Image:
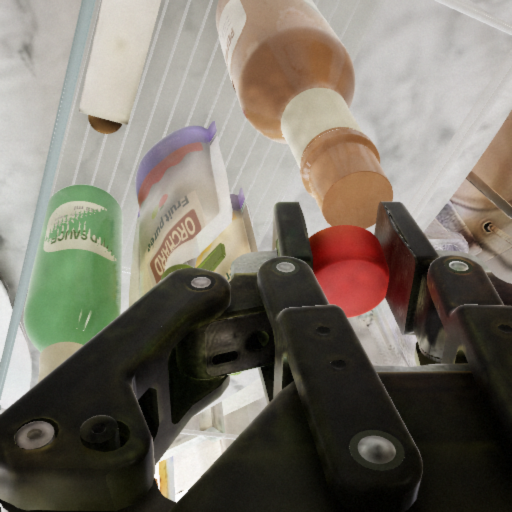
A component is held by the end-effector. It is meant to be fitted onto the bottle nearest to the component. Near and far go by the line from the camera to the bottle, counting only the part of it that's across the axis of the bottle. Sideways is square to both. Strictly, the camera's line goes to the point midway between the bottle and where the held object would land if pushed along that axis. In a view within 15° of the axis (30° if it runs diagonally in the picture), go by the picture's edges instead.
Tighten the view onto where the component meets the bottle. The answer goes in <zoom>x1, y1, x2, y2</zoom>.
<zoom>220, 90, 480, 350</zoom>
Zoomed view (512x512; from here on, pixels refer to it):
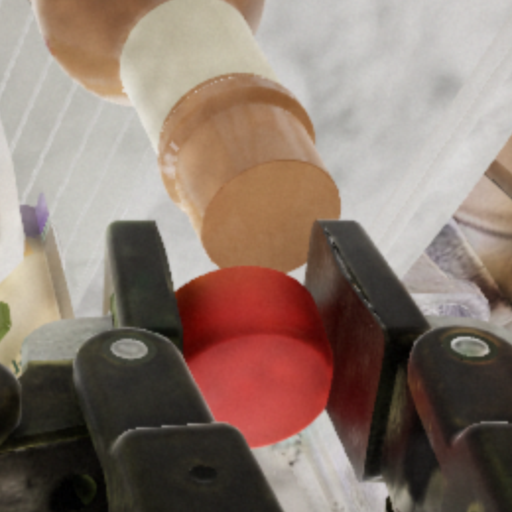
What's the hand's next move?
Tilt the component's back end 8 degrees right, pivoting on its leading end. Shift the component 11.5 mm right. Then push it straight on.
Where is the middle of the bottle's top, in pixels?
[271, 222]
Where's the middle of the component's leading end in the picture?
[234, 331]
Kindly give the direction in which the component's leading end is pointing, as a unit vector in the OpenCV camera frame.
[-0.03, -0.69, 0.72]
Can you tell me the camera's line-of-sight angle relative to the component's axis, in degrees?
45 degrees
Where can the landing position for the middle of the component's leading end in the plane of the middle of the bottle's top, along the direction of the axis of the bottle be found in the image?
[203, 254]
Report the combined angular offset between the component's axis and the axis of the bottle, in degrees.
8 degrees
